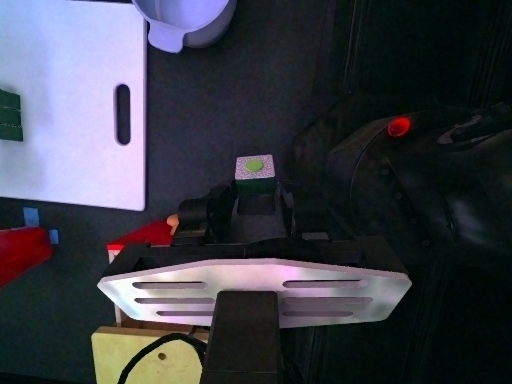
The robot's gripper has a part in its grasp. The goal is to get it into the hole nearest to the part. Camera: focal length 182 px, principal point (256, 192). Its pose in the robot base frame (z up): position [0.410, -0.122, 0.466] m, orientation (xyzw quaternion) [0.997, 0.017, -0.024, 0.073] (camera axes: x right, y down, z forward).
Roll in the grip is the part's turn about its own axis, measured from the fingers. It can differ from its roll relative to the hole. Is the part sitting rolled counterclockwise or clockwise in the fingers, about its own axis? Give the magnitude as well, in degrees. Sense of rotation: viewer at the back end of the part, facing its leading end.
counterclockwise, 2.2°
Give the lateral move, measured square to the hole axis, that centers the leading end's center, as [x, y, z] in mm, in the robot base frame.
[-0.4, -1.9, 2.8]
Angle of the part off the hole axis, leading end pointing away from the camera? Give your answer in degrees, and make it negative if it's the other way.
+0.2
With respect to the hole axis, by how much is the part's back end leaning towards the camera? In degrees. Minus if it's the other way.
+0.2
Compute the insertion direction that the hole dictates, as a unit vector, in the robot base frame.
[0.03, -0.82, -0.57]
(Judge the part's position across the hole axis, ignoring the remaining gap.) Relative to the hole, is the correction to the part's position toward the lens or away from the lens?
Toward the lens
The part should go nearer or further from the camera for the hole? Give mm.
Nearer, 3.3 mm.
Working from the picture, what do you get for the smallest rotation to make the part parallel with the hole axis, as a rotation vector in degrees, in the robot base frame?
[-1, 2, -3]
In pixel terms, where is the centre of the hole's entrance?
(256, 200)
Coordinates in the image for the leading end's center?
(256, 182)
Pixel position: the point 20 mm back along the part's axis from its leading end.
(254, 167)
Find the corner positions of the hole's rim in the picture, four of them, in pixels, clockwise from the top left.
(240, 188), (274, 188), (275, 215), (236, 214)
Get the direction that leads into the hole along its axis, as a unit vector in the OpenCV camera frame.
[0.03, 0.73, 0.68]
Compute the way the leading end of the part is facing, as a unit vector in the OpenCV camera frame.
[0.09, 0.73, 0.68]
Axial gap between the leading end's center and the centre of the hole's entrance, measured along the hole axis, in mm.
23.4 mm
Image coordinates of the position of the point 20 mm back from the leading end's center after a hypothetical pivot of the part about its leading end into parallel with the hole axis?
(256, 167)
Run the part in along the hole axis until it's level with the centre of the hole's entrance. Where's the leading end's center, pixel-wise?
(257, 198)
